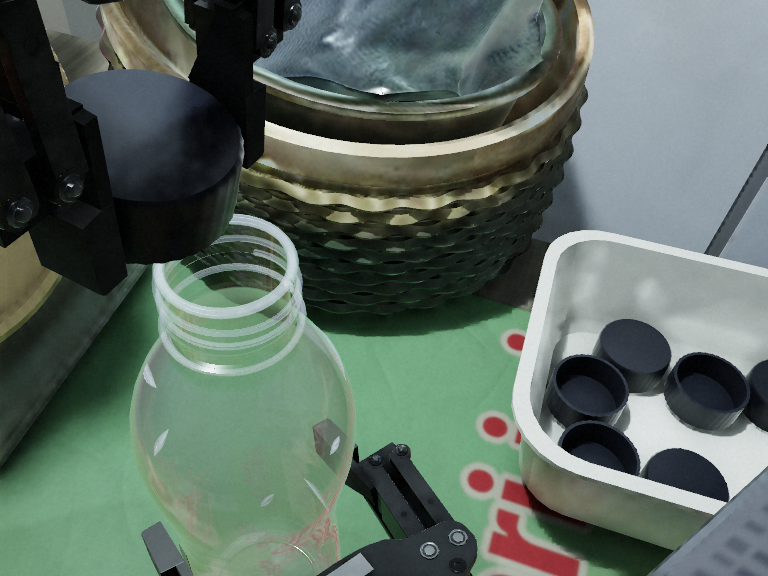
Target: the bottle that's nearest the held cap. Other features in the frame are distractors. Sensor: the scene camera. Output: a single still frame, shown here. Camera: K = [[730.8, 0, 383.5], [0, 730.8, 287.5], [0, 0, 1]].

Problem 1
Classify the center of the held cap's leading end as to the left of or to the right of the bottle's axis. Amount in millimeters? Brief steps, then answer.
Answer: Lower end at (142, 192), bottle at (226, 259)
Gap along the axis ≈ 16.6 mm
Pushed straight on, it lands at (154, 246)
Its miss has a component of 68.4 px left
Scale that way ≈ 4.4 px/mm
Offset = 68.4 / 4.4 = 15.5 mm
Answer: Left, 15.5 mm

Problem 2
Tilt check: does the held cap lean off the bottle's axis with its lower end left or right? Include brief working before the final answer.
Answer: Lower end at (142, 192)
10 mm back along its center line: (143, 159)
If it were straight, that would be at (134, 155)
The difference has a component of 8.2 px right
At about 5.01 px/mm, that's 8.2 / 5.01 = 1.6 mm
Its top leans asin(1.6 / 10) = 9° that way, so its lower end points left
Answer: Left

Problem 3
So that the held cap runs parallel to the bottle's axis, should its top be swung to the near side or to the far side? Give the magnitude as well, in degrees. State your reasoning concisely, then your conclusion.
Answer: If it were straight, the held cap would be seen about 51° from end-on
It's seen about 43° from end-on
Its top leans 51 - 43 = 8° to the near side, so its lower end points to the far side
Answer: Far side, 8 deg

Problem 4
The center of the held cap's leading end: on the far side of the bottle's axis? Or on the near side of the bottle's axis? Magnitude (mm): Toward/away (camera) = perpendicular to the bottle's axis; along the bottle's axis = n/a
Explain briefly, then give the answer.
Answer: Lower end at (142, 192), bottle at (226, 259)
Gap along the axis ≈ 16.6 mm
Pushed straight on, it lands at (154, 246)
Its miss has a component of 23.8 px to the far side
Scale that way ≈ 2.98 px/mm
Offset = 23.8 / 2.98 = 8.0 mm
Answer: Far side, 8.0 mm
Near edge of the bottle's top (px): (237, 313)
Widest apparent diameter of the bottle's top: 147 px
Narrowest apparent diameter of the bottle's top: 101 px
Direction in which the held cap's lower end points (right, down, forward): [-0.27, 0.59, 0.76]
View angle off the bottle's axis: 45 deg
